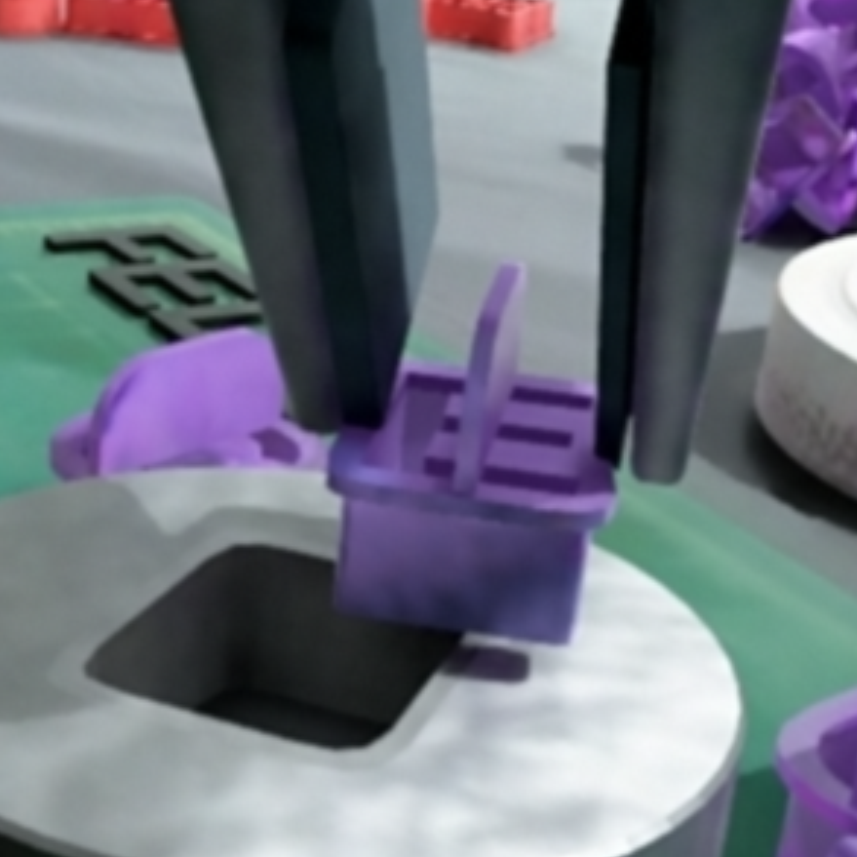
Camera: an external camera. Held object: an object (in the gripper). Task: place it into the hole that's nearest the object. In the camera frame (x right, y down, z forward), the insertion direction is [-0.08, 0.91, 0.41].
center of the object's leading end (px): [472, 564]
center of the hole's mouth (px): [293, 636]
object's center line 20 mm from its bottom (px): [498, 324]
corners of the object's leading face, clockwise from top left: [385, 491], [600, 522], [573, 648], [329, 611]
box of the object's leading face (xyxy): [329, 491, 600, 648]
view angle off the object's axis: 65 degrees
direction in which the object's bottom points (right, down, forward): [-0.07, 0.90, 0.42]
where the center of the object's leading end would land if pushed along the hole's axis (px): [466, 607]
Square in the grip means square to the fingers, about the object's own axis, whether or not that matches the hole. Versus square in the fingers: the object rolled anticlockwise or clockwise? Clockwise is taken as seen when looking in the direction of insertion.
anticlockwise
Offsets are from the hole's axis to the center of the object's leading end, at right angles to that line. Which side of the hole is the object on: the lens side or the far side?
the far side
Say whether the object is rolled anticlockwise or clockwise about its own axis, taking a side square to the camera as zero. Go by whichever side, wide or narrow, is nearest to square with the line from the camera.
clockwise
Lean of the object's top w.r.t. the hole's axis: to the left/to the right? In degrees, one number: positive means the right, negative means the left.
-1
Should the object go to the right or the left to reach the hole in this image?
The left
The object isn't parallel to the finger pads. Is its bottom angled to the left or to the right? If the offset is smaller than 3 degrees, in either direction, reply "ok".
ok
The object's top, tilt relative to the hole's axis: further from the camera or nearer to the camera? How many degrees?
nearer, 1 degree
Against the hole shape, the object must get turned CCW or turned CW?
CW
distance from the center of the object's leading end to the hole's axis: 15.7 mm
